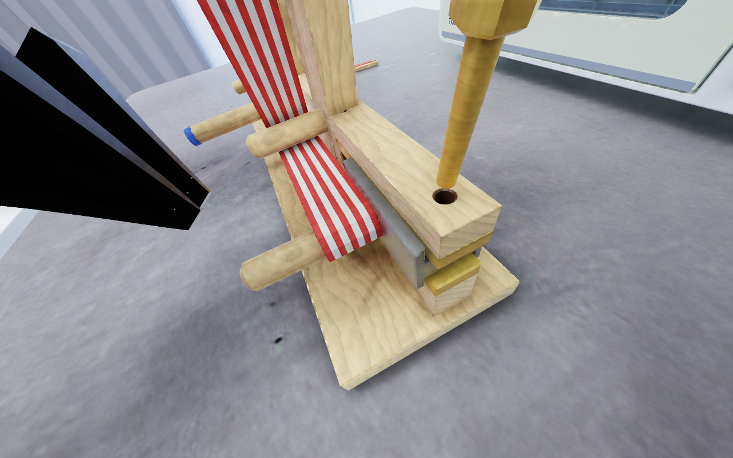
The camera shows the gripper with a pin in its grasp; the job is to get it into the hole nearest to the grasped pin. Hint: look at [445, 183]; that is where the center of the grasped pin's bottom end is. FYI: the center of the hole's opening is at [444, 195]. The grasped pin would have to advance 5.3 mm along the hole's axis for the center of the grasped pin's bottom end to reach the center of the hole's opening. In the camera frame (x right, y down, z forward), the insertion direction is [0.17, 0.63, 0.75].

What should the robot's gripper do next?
Tilt the pin's tail end 6 degrees to the left and 14 degrees away from the viewer, pivoting on its bottom. Then push it straight in.
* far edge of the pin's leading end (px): [446, 175]
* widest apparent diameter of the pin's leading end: 20 px
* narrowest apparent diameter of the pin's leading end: 16 px
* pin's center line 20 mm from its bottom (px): [459, 132]
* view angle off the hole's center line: 47 degrees
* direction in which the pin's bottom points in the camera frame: [0.13, 0.42, 0.90]
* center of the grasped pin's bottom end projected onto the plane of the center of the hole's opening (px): [444, 195]
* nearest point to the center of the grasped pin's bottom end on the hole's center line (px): [446, 183]
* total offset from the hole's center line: 0.2 mm
